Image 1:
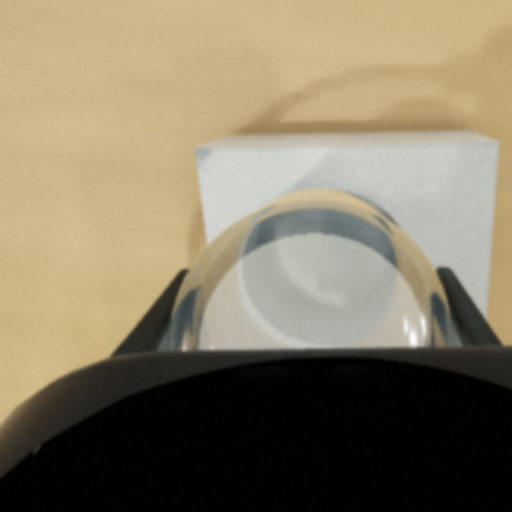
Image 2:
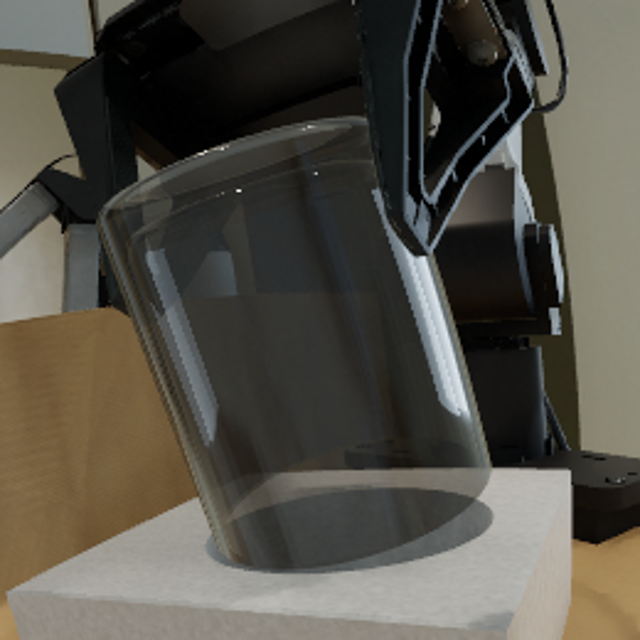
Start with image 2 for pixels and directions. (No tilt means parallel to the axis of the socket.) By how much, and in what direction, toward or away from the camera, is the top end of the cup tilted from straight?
10° toward the camera

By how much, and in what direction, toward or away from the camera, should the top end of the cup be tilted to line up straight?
10° away from the camera

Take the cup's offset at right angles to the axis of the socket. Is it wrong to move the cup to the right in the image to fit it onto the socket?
Yes

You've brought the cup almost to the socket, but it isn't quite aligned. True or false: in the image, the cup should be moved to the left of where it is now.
True

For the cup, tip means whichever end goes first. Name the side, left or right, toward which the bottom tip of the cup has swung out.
right

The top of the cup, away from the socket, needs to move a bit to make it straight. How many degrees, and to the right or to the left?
9° to the right

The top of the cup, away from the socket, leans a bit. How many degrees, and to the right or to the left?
9° to the left

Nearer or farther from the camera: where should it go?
farther
